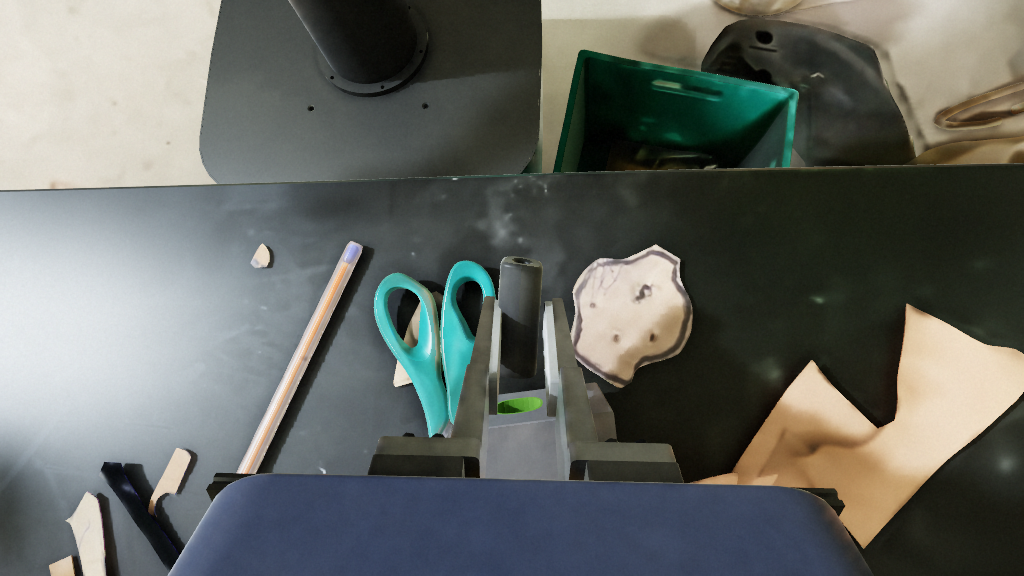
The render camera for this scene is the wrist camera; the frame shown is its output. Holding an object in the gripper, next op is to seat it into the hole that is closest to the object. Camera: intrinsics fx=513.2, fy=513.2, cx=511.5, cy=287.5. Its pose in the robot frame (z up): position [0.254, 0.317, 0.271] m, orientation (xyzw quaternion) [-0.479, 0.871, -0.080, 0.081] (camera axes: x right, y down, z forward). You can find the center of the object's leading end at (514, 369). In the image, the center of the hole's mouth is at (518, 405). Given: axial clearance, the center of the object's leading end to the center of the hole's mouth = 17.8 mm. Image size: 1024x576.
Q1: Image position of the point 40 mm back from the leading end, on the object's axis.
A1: (521, 282)
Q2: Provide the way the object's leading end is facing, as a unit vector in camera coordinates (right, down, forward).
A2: [-0.07, 0.94, 0.33]
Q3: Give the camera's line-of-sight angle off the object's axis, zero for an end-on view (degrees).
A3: 61.8°
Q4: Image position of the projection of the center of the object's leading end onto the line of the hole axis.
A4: (513, 366)
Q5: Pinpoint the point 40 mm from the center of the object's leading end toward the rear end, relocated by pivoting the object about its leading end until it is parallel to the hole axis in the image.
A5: (502, 278)
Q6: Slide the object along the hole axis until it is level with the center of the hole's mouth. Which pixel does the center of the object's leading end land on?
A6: (520, 409)
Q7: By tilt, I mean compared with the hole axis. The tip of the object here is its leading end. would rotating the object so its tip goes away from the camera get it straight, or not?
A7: no
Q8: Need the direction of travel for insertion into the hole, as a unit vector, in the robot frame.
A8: [-0.86, 0.41, -0.32]
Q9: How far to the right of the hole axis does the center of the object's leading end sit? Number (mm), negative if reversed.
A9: +1
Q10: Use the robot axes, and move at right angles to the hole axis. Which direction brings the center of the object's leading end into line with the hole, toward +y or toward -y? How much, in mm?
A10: 0 mm
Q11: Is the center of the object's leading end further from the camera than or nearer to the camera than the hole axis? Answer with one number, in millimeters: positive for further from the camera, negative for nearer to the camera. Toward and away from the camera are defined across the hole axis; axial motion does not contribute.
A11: -6
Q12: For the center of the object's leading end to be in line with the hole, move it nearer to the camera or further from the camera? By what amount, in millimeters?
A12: further, 6 mm
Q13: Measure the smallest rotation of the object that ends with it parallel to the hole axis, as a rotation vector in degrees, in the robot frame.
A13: [2, 14, 11]
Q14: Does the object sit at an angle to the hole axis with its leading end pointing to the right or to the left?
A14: left
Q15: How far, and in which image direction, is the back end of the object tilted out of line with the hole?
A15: 10.7° to the right
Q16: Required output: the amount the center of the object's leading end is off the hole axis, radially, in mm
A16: 6 mm
